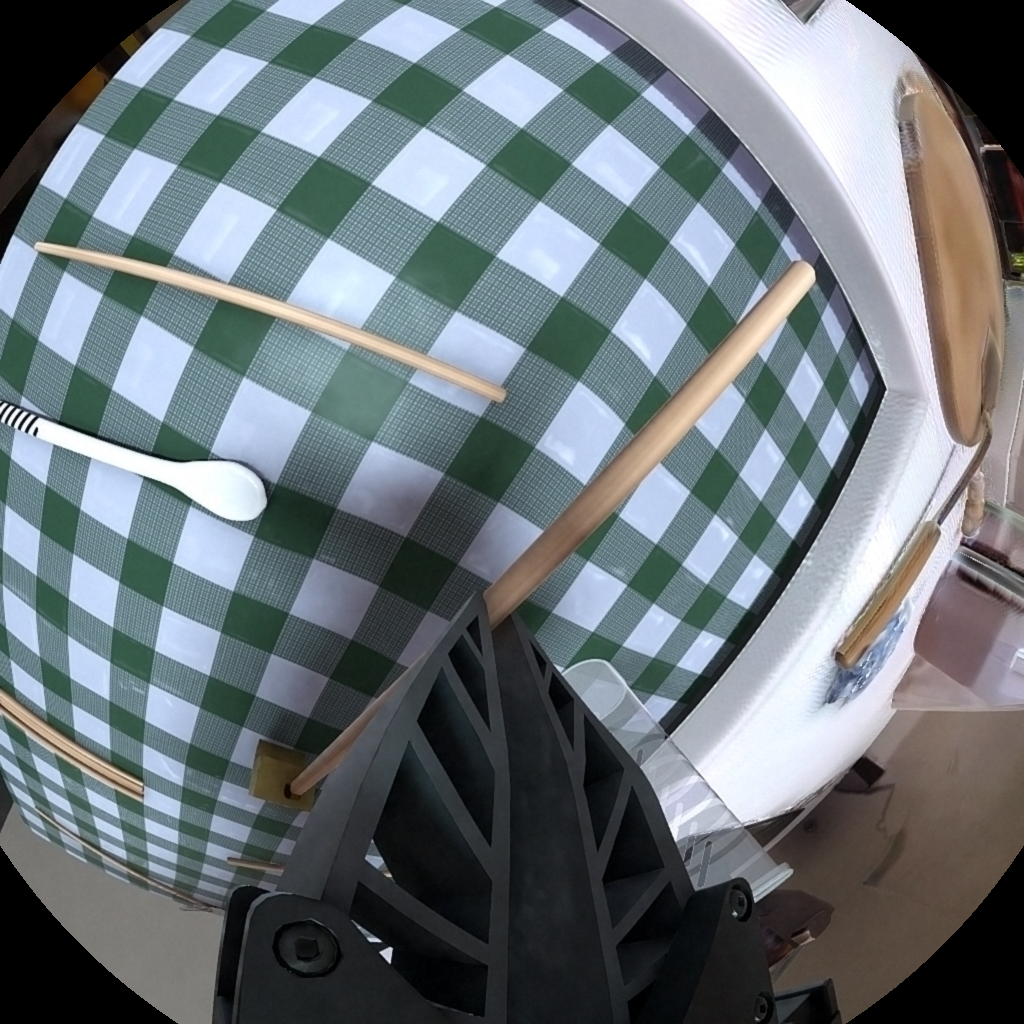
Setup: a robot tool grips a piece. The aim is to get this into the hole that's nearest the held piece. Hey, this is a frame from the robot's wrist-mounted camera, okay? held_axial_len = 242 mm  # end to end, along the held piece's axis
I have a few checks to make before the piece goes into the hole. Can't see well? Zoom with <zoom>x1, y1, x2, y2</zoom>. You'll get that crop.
<zoom>250, 730, 350, 830</zoom>
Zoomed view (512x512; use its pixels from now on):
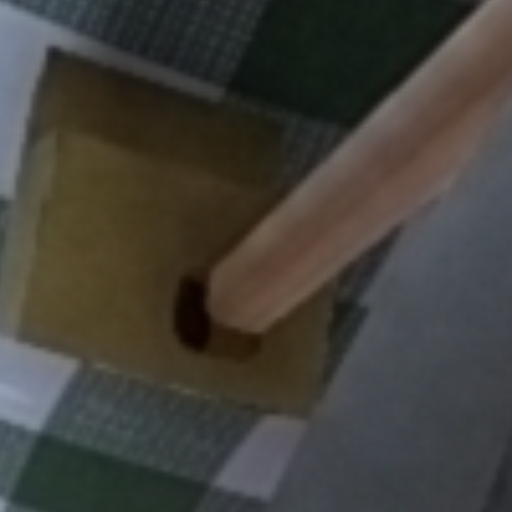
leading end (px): [237, 301]
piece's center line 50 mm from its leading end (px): [373, 181]
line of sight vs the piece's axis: 17°
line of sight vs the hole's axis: 9°
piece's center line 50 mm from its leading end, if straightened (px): [350, 298]
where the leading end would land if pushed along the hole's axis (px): [231, 301]
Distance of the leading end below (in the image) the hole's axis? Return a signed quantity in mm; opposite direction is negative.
-1.5
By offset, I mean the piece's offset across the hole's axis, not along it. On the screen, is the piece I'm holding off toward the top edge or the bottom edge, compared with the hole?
top
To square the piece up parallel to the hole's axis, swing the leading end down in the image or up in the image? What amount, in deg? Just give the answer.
up, 11°
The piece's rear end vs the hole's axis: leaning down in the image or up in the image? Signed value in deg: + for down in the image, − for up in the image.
-11
